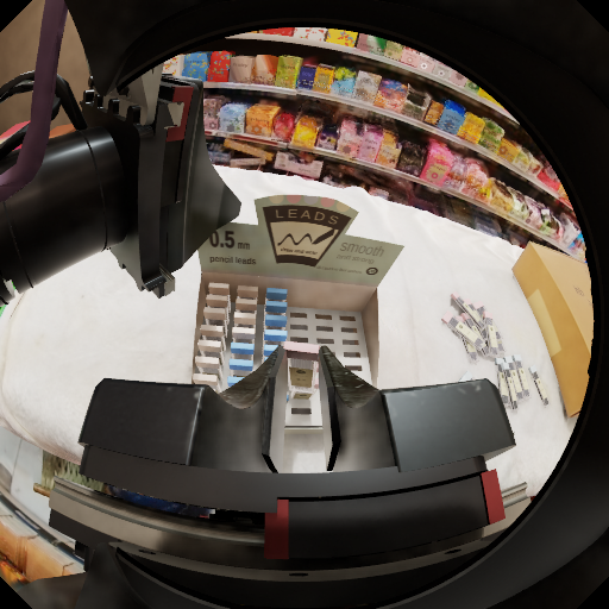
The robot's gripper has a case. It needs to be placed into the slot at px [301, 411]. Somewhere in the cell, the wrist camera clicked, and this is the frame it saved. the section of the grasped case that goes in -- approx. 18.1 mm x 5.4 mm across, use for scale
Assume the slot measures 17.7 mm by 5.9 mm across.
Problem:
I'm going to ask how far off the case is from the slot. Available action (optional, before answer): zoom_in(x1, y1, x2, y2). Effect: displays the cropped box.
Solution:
zoom_in(250, 310, 370, 430)
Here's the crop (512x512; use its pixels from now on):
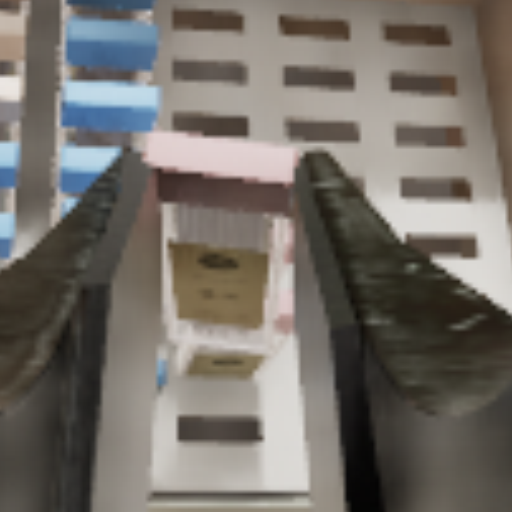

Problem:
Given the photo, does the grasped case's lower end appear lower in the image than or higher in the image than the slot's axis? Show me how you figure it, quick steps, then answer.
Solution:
Lower end at [221, 335], slot at [220, 430]
Gap along the axis ≈ 39.1 mm
Pushed straight in, it lands at [188, 390]
Its miss has a component of 37.6 px up in the image
Scale that way ≈ 4.68 px/mm
Offset = 37.6 / 4.68 = 8.0 mm
Answer: Higher

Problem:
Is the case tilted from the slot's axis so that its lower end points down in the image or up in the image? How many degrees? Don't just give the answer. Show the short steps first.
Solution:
Lower end at [221, 335]
50 mm back along its center line: [220, 229]
If it were straight, that would be at [284, 227]
The difference has a component of 3.8 px down in the image
At about 6.69 px/mm, that's 3.8 / 6.69 = 0.6 mm
Its rear end leans asin(0.6 / 50) = 1° that way, so its lower end points up in the image
Answer: Up, 1°

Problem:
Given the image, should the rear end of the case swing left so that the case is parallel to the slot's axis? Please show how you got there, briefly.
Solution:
Lower end at [221, 335]
50 mm back along its center line: [220, 229]
If it were straight, that would be at [284, 227]
The difference has a component of 62.4 px left
At about 7.18 px/mm, that's 62.4 / 7.18 = 8.7 mm
Its rear end leans asin(8.7 / 50) = 10° that way, so its lower end points right
Answer: No

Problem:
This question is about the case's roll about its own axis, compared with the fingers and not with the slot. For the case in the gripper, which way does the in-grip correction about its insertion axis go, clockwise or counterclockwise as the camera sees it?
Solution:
counterclockwise

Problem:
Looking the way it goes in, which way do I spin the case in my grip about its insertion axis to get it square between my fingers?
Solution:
Counterclockwise

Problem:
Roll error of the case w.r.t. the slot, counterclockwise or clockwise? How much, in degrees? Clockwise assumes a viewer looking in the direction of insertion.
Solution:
Clockwise, 9°

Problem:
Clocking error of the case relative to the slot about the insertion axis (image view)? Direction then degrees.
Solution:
CW 9 deg

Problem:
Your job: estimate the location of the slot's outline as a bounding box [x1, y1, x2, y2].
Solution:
[176, 415, 263, 444]

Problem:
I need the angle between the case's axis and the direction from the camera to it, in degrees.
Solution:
17°

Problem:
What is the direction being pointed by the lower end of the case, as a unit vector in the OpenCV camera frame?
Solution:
[-0.01, 0.56, 0.83]
